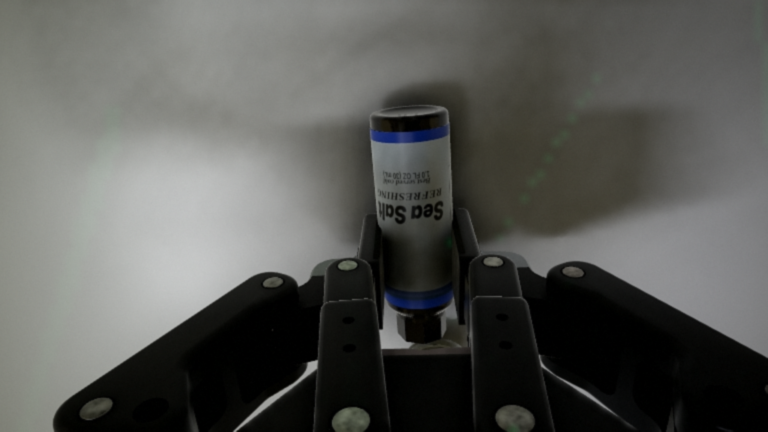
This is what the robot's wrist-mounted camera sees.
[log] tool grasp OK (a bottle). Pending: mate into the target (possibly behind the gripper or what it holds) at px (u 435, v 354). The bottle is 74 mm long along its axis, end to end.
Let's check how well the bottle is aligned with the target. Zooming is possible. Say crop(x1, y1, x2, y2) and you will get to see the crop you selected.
crop(340, 172, 600, 432)
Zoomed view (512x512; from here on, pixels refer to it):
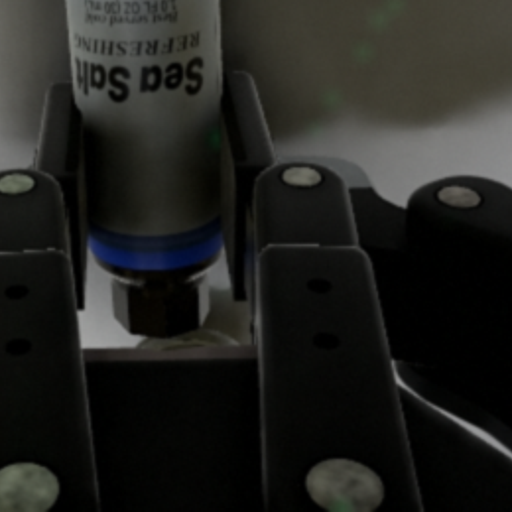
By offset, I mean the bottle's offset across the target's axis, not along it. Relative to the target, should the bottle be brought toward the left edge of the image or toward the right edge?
It should be brought toward the right edge.
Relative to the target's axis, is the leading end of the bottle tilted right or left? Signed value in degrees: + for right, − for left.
0
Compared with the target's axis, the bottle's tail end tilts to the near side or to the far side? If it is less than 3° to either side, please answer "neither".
neither
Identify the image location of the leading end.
x=161, y=312
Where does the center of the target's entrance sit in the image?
x=187, y=358
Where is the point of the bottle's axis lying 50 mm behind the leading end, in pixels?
x=144, y=35
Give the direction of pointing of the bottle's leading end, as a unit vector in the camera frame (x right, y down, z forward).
[0.08, 0.94, 0.33]
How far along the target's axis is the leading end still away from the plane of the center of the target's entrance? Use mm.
8 mm
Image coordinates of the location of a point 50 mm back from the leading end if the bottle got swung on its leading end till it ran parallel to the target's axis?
x=146, y=35
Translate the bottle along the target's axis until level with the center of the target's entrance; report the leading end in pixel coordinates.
x=163, y=353
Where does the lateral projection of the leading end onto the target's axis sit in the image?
x=185, y=317
